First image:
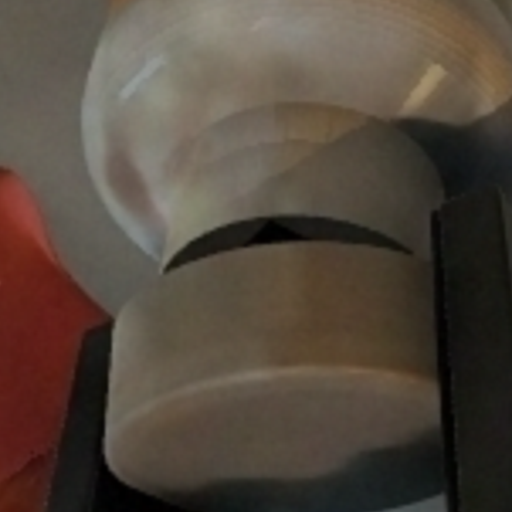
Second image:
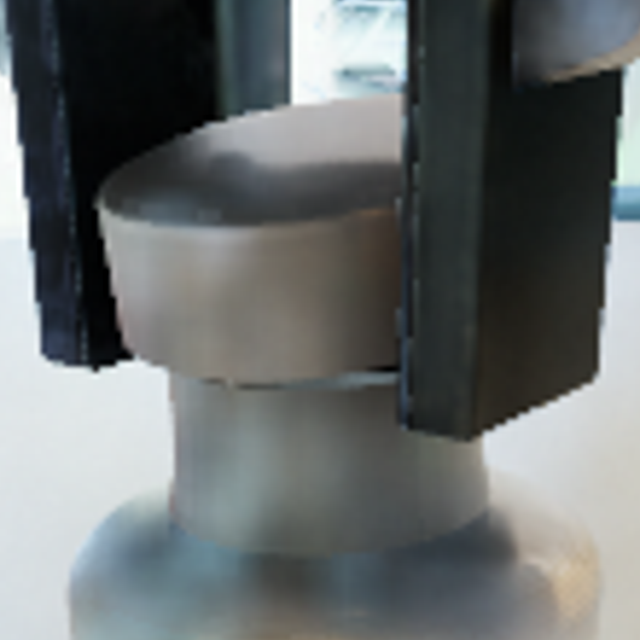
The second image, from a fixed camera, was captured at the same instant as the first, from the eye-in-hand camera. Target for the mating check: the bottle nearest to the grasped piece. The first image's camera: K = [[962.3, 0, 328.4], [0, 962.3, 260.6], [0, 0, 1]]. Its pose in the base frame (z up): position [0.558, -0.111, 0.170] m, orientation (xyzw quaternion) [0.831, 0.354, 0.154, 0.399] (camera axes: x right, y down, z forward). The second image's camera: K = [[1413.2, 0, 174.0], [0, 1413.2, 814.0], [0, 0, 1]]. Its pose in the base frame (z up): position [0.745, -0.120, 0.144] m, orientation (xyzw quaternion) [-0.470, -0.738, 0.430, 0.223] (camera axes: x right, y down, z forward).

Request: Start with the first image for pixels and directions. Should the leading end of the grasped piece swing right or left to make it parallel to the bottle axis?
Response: right

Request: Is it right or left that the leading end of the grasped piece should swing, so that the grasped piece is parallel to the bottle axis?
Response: right

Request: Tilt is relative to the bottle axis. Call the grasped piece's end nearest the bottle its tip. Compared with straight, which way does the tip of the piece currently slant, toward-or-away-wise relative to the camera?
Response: Toward the camera

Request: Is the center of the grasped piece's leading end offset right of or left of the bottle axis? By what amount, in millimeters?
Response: 0 mm
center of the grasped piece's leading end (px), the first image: [302, 344]
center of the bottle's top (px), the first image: [299, 310]
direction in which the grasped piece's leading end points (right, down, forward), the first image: [-0.05, -0.84, 0.54]
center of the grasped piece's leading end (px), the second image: [325, 296]
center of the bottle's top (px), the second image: [324, 343]
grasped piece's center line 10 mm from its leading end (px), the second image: [314, 186]
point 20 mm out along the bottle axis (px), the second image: [320, 115]
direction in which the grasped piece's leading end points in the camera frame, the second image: [0.16, 0.77, 0.61]
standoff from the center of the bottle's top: 4 mm
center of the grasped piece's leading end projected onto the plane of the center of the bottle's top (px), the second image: [326, 344]
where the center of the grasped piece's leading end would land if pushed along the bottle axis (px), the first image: [304, 310]

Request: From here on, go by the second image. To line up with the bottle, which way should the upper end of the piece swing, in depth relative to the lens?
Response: Away from the lens

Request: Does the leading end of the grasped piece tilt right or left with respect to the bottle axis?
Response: right

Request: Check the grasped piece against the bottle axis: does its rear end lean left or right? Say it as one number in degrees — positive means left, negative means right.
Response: 5
